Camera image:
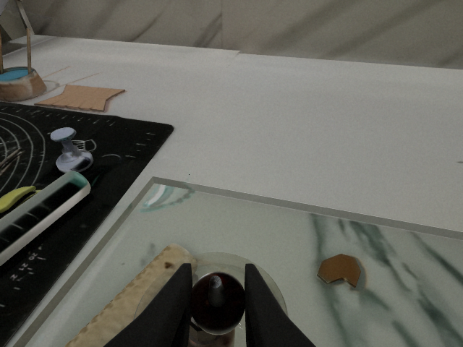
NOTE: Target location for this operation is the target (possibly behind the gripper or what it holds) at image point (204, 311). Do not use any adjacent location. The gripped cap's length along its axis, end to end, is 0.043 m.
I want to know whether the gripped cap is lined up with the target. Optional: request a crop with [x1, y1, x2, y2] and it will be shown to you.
[130, 167, 310, 347]
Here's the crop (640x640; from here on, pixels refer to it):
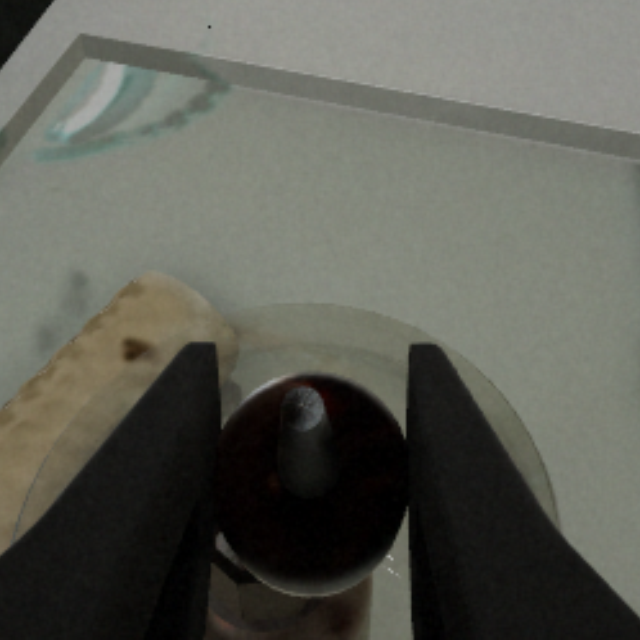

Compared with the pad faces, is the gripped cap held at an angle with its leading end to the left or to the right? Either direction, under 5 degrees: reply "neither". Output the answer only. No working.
neither

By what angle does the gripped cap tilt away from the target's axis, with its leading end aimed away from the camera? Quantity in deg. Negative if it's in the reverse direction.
+16.7

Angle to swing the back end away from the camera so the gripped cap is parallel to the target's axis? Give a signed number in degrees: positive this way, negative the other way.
+16.7

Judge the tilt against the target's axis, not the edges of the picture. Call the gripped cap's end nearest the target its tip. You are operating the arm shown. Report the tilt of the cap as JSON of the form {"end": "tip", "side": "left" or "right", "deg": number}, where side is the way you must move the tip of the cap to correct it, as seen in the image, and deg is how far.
{"end": "tip", "side": "left", "deg": 1.8}

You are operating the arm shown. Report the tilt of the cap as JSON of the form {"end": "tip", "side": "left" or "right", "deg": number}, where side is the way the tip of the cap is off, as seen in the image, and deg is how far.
{"end": "tip", "side": "right", "deg": 1.8}
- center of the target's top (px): [262, 512]
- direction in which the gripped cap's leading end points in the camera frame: [-0.02, 0.55, 0.83]
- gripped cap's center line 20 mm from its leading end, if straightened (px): [309, 401]
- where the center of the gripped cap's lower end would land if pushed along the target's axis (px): [314, 505]
